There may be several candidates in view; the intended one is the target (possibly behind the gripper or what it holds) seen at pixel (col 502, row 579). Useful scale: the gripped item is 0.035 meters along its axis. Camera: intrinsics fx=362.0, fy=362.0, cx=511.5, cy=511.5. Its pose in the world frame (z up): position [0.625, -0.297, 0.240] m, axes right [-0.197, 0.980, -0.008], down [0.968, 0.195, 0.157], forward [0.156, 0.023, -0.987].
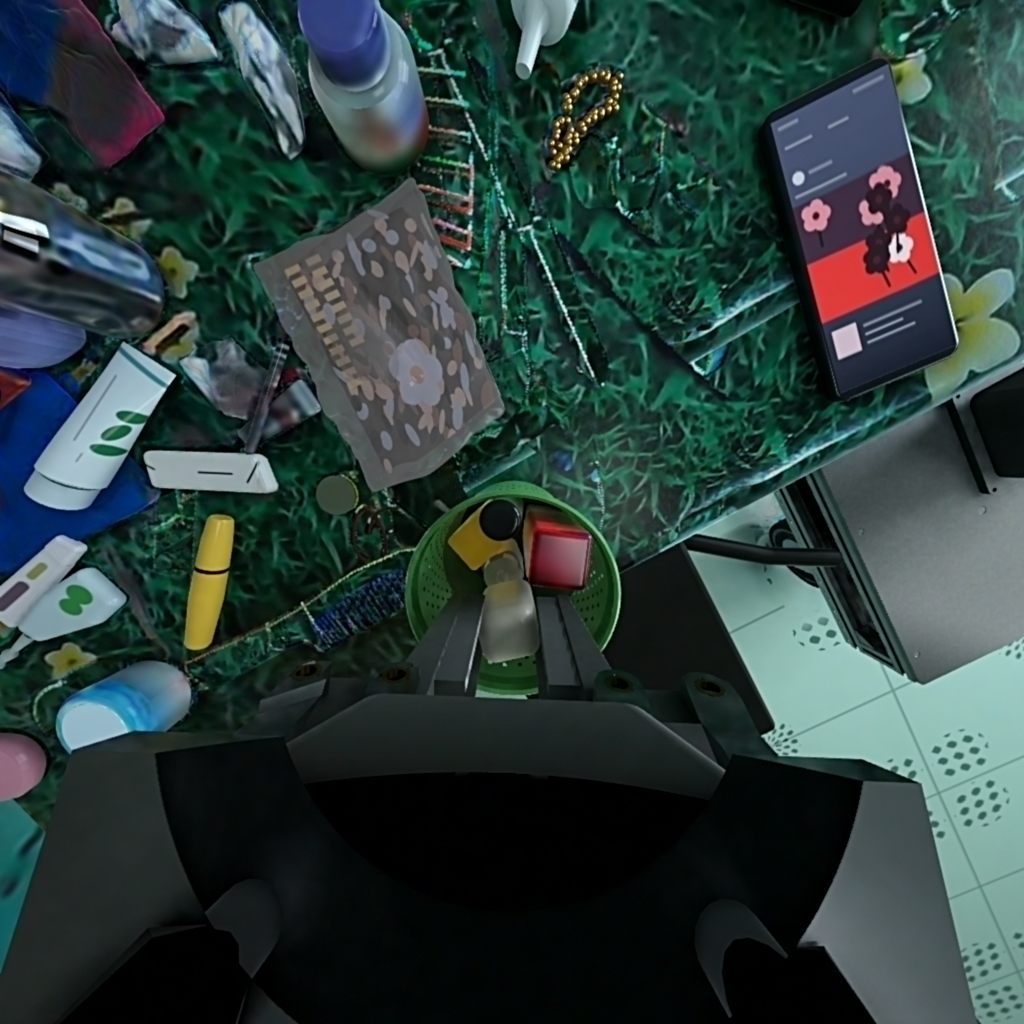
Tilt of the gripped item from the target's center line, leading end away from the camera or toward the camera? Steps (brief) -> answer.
If it were straight, the gripped item would be seen about 23° from end-on
It's seen about 20° from end-on
Its back end leans 23 - 20 = 3° toward the camera, so its leading end points away from the camera
Final answer: away
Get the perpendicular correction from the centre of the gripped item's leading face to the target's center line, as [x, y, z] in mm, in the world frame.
[1.0, -4.4, 0.0]
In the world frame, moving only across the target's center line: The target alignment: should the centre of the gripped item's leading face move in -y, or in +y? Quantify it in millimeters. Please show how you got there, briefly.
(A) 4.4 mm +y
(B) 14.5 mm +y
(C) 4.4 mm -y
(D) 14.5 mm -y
Move right ≈ -4.5 mm, along [-0.13, 0.99, 0.00]
Move away from the camera ≈ 0.5 mm, along [0.99, 0.13, 0.00]
y: -4.5 × 0.99 + 0.5 × 0.13 = -4.4 mm
Final answer: C
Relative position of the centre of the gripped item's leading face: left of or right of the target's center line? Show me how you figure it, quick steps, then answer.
Leading end at [509, 603], target at [502, 579]
Gap along the axis ≈ 32.2 mm
Pushed straight on, it lands at [510, 578]
Its miss has a component of 8.4 px right
Scale that way ≈ 1.86 px/mm
Offset = 8.4 / 1.86 = 4.5 mm
Final answer: right
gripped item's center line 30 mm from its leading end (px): [508, 632]
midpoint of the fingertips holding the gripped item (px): [510, 623]
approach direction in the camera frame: [0.01, -0.16, 0.99]
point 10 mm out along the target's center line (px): [501, 585]
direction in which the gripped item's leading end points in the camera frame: [0.01, -0.11, 0.99]
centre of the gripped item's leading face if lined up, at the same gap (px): [499, 603]
